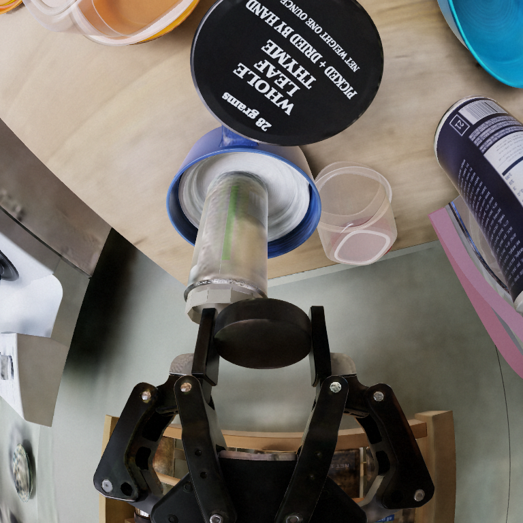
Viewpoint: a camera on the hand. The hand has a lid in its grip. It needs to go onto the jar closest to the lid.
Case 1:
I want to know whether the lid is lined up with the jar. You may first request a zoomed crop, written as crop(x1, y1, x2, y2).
crop(140, 130, 400, 390)
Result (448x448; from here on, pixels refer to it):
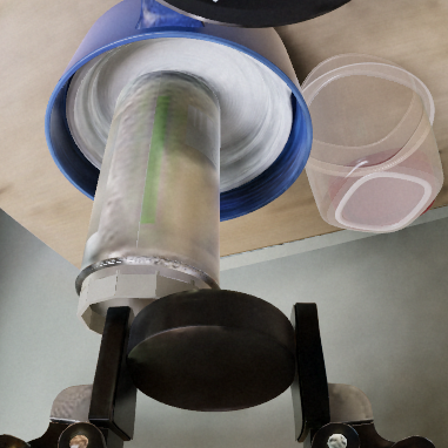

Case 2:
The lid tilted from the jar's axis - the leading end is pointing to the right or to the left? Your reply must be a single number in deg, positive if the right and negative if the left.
2

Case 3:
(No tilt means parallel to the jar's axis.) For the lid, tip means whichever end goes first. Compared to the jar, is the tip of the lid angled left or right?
Right.

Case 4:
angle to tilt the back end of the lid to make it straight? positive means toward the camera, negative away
-14°

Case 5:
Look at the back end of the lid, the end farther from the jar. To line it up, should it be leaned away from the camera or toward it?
Away

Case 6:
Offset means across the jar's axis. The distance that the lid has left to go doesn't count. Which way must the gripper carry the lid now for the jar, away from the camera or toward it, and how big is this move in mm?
Away from the camera, 4.8 mm.

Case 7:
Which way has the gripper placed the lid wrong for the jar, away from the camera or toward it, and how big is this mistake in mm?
Toward the camera, 4.8 mm.
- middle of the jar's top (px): x=145, y=324
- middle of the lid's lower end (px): x=212, y=342
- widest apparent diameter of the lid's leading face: 165 px
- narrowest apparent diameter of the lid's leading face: 94 px
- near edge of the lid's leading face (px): x=220, y=288
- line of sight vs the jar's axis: 68°
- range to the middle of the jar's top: 14.5 cm
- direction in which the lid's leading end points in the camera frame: [0.02, -0.65, 0.76]
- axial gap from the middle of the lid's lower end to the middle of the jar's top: 6.5 mm
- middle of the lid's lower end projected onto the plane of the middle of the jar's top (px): x=212, y=322
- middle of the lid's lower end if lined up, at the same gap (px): x=143, y=343
